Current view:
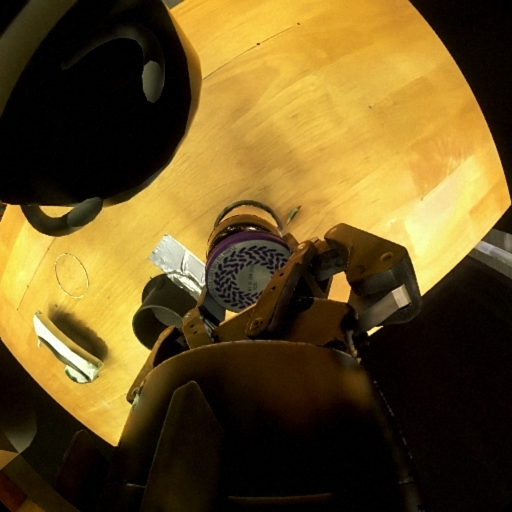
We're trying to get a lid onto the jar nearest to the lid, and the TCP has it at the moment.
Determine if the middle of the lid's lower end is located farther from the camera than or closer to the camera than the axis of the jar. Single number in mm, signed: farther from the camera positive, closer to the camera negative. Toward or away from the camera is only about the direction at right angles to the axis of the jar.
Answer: -2
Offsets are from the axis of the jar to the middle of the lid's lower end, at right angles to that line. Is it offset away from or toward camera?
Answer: Toward
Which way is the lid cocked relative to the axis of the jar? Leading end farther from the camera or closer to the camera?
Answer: closer
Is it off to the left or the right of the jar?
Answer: right
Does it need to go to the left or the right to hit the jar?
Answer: left
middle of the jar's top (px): (244, 267)
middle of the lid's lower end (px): (252, 272)
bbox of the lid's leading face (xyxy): [204, 229, 297, 307]
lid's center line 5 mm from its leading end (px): (253, 277)
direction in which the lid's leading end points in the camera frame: [-0.15, -0.52, 0.84]
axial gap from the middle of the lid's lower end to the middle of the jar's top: 15 mm
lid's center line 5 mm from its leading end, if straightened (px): (251, 275)
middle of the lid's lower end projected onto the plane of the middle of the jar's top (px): (252, 265)
